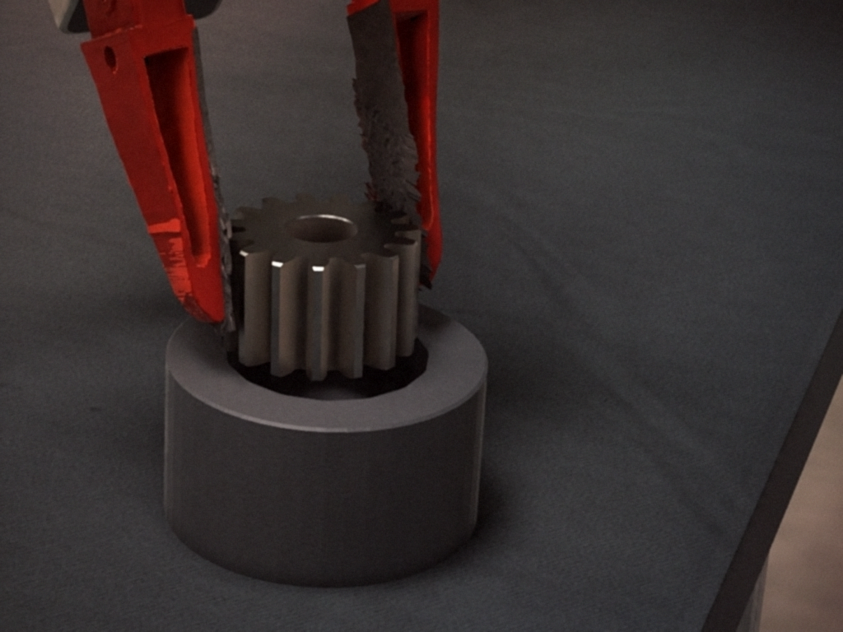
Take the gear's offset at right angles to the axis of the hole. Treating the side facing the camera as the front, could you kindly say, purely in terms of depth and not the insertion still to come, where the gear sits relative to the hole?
Behind it
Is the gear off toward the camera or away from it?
away
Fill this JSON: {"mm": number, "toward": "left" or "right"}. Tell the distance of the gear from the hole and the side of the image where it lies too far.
{"mm": 2.1, "toward": "left"}
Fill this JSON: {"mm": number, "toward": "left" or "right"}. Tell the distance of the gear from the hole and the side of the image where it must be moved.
{"mm": 2.1, "toward": "right"}
